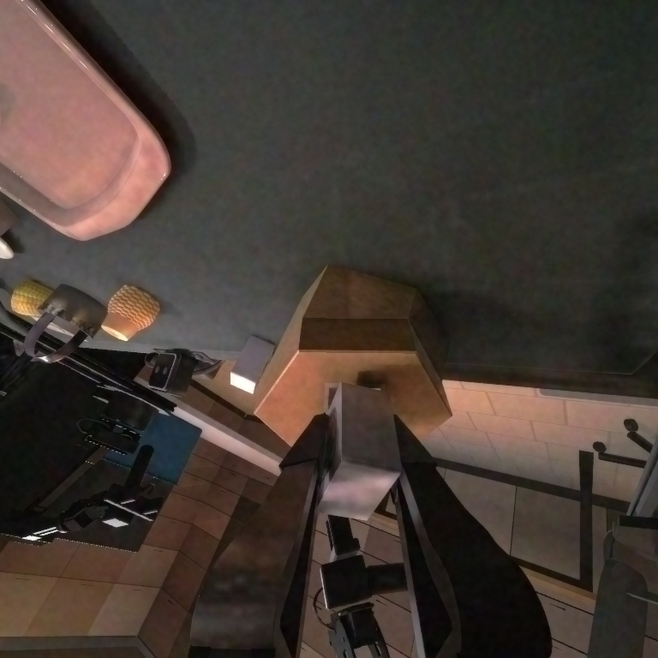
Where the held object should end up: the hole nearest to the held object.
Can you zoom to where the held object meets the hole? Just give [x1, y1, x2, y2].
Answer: [250, 300, 470, 520]
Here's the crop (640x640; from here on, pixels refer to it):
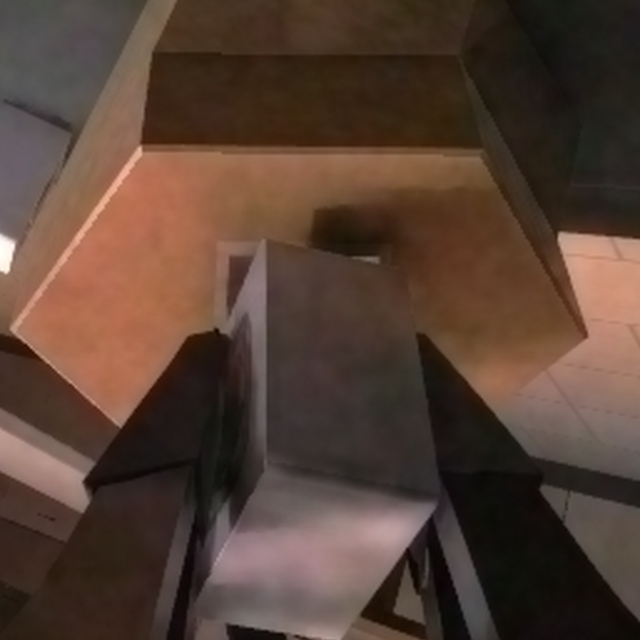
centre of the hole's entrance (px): (298, 335)
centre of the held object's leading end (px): (295, 330)
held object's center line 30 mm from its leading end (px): (302, 513)
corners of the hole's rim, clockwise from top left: (225, 255), (382, 257), (361, 405), (226, 403)
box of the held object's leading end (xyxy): [199, 232, 404, 414]
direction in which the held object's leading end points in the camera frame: [0.03, -0.58, 0.81]
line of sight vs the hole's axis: 53°
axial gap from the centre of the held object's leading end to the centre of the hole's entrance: 5.3 mm
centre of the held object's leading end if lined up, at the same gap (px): (299, 363)
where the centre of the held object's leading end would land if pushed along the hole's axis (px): (294, 302)
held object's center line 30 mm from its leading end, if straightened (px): (304, 520)
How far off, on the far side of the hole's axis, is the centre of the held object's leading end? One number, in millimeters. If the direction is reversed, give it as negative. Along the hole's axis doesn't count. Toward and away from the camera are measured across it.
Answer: -8.4
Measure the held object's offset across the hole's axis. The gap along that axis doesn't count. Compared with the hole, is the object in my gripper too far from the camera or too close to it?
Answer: It's too close to the camera.
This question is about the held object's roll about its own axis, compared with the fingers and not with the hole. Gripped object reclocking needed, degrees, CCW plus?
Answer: +17°
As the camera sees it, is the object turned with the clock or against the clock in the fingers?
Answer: with
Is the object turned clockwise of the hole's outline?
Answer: Yes.
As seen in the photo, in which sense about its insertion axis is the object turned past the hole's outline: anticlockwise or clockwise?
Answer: clockwise
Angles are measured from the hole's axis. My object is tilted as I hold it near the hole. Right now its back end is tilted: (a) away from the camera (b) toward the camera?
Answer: b
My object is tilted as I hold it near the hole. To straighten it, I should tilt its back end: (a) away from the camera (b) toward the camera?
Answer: a
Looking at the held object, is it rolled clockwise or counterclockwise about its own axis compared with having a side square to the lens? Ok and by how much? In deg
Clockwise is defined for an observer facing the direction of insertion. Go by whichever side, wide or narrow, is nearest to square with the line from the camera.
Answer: clockwise, 19°
